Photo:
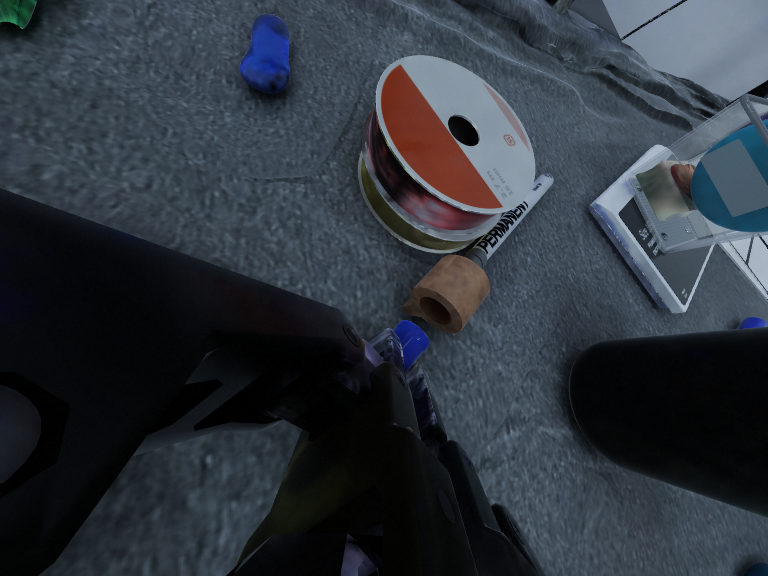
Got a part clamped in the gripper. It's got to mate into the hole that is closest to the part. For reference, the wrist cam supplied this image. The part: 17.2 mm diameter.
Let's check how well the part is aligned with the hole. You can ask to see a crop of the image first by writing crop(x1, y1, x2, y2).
crop(370, 270, 470, 370)
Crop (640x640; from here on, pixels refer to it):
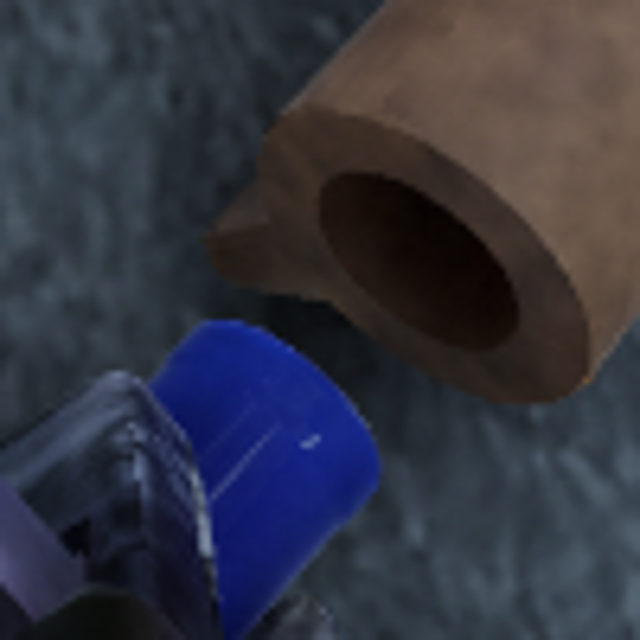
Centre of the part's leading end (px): (289, 401)
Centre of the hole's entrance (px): (414, 262)
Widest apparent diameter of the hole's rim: 245 px
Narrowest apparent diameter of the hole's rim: 116 px
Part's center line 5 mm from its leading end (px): (246, 449)
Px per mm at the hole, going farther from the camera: 6.4
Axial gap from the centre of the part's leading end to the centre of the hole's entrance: 15 mm
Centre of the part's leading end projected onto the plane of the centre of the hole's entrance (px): (402, 267)
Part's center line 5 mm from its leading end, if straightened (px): (247, 450)
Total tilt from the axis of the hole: 1 deg
